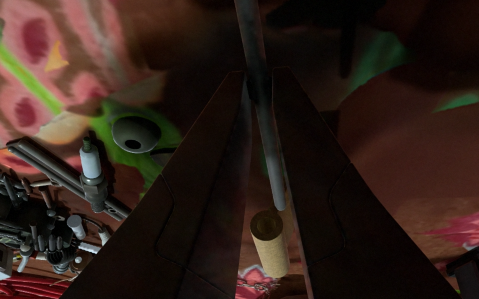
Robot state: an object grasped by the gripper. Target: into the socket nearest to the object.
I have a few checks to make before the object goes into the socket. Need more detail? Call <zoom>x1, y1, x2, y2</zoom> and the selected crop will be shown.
<zoom>230, 160, 340, 270</zoom>
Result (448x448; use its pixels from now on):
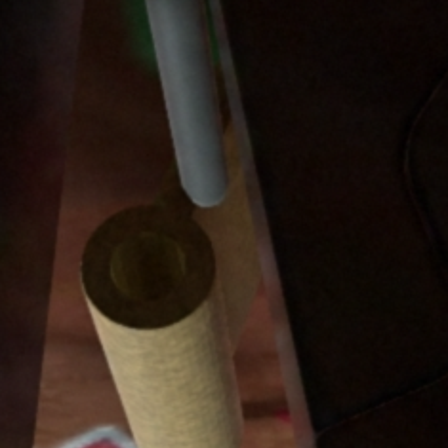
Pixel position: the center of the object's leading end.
[208, 197]
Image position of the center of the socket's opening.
[147, 265]
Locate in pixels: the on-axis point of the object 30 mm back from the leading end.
[180, 32]
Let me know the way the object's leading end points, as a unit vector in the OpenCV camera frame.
[0.17, 0.57, 0.80]
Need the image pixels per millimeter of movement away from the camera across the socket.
8.4
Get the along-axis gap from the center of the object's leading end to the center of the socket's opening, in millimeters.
21 mm
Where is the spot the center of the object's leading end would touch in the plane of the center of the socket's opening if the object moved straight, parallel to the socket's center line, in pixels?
[222, 285]
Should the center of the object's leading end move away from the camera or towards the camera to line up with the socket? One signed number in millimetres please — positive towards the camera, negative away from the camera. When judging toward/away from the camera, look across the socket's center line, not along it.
-4
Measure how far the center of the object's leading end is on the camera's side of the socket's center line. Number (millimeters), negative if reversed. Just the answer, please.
4
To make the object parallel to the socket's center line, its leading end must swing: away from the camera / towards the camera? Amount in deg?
0°
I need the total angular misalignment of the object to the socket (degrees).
0°
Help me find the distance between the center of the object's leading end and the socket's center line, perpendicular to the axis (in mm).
9 mm
